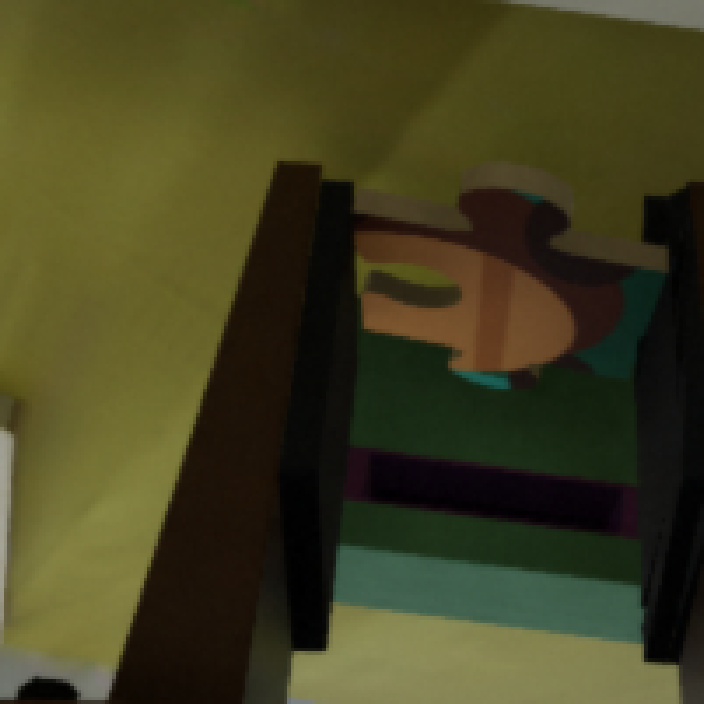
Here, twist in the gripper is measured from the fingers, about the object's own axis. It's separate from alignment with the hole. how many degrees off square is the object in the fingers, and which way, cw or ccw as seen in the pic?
9° cw
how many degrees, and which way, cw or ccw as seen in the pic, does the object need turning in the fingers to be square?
9° ccw
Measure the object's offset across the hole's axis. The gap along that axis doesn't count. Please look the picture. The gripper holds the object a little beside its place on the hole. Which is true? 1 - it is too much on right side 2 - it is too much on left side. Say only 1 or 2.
2
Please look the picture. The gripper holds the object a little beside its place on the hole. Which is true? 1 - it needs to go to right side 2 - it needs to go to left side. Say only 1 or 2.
1
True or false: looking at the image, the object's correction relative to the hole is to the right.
True
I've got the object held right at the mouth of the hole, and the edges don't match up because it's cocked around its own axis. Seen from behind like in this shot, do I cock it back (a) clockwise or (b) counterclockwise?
b
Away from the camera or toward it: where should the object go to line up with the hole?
Toward it
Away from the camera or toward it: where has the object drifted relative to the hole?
Away from it
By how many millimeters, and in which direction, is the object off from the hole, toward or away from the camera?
7 mm away from the camera
